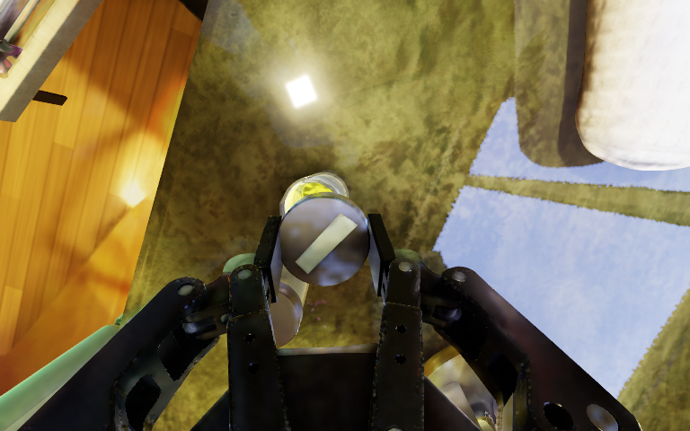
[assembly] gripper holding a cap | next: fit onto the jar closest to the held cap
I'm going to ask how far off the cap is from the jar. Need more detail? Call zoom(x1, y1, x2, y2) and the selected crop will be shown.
zoom(280, 170, 430, 320)
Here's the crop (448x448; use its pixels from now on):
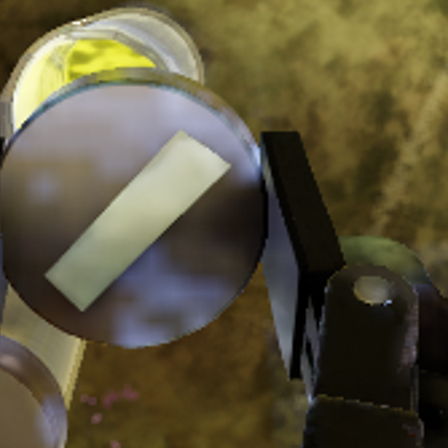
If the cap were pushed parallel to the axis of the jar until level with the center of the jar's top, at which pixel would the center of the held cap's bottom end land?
(145, 158)
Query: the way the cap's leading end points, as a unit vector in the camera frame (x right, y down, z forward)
[-0.03, -0.20, 0.98]
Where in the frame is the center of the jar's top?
(91, 125)
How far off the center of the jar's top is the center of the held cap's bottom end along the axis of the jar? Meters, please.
Hard to tell when looking along the axis: roughly 0.0220 to 0.0410 m. A look from the side would help.
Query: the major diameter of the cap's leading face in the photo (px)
264
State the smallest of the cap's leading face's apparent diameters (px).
251
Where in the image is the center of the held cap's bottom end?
(135, 196)
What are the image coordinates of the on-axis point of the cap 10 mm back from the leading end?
(133, 212)
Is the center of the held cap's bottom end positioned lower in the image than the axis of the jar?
Yes
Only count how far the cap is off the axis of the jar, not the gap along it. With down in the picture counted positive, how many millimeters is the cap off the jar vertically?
7.1 mm
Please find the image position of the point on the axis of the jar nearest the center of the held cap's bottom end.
(69, 156)
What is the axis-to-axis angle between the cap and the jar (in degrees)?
2.0
